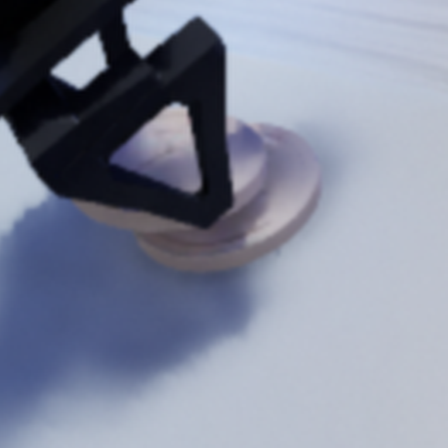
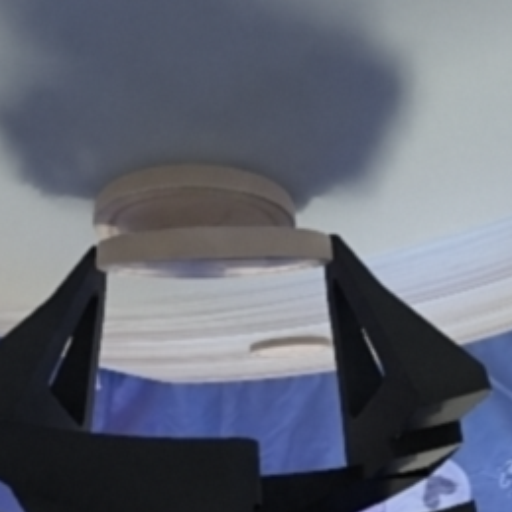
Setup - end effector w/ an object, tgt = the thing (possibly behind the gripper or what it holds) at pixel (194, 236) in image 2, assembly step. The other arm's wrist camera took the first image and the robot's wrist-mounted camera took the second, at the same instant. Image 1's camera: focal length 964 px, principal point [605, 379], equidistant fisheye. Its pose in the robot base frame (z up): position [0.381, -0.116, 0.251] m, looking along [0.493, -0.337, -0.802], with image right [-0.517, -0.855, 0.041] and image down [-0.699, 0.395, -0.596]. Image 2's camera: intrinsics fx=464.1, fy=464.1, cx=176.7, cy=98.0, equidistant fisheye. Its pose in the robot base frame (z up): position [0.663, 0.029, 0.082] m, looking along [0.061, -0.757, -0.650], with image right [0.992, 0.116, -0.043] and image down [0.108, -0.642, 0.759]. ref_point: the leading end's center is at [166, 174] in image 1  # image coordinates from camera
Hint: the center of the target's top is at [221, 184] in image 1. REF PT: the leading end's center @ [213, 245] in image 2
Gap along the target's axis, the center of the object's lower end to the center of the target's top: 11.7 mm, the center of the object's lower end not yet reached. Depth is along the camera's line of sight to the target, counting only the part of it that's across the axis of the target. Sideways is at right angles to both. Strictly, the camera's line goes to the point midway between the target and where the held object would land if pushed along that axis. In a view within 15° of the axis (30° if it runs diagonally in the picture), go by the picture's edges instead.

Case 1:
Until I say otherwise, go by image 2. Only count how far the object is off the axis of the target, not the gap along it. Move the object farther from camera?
Yes
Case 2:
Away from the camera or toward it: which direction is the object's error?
Toward the camera.
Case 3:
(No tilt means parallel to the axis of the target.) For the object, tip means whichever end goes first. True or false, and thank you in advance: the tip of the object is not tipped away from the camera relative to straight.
True
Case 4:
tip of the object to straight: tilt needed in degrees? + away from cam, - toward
+15°
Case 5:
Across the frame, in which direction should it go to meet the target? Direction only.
left
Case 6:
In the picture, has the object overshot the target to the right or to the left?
It has overshot to the right.
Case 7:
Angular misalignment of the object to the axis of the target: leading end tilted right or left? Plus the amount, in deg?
Left, 2°
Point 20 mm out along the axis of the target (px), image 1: [209, 145]
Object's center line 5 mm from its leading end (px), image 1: [166, 163]
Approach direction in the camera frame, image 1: [-0.04, 0.60, 0.80]
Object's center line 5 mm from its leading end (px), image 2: [214, 260]
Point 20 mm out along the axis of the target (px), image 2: [192, 284]
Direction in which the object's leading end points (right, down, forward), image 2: [0.00, -0.90, 0.44]
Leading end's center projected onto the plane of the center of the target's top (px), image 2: [213, 215]
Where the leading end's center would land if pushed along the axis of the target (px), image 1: [174, 196]
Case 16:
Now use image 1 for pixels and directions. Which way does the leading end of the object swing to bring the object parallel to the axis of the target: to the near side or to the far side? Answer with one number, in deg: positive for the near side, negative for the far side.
-5
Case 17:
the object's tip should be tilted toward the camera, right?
no
